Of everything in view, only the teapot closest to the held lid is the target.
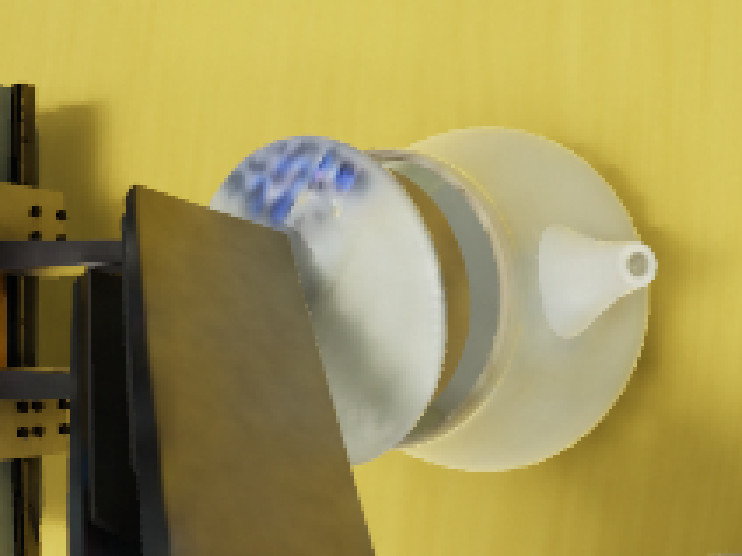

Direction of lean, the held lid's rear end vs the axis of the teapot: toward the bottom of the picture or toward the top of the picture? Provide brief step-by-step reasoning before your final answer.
Leading end at (361, 295)
10 mm back along its center line: (327, 300)
If it were straight, that would be at (332, 294)
The difference has a component of 6.5 px toward the bottom of the picture
At about 5.25 px/mm, that's 6.5 / 5.25 = 1.2 mm
Its rear end leans asin(1.2 / 10) = 7° that way, so its leading end points toward the top of the picture
So: down

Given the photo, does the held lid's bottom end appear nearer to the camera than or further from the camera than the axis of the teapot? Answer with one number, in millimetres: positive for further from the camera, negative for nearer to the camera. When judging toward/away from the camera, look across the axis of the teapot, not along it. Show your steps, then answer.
Leading end at (361, 295), teapot at (370, 298)
Gap along the axis ≈ 7.5 mm
Pushed straight in, it lands at (381, 295)
Its miss has a component of 10.7 px nearer to the camera
Scale that way ≈ 4.14 px/mm
Offset = 10.7 / 4.14 = 2.6 mm
So: -2.6

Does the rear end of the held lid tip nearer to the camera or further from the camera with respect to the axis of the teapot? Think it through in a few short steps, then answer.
If it were straight, the held lid would be seen about 33° from end-on
It's seen about 40° from end-on
Its rear end leans 40 - 33 = 7° further from the camera, so its leading end points nearer to the camera
So: further
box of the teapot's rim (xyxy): [260, 157, 498, 438]
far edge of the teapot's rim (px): (259, 296)
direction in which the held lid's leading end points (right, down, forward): [0.69, 0.03, 0.73]
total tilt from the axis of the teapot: 10°
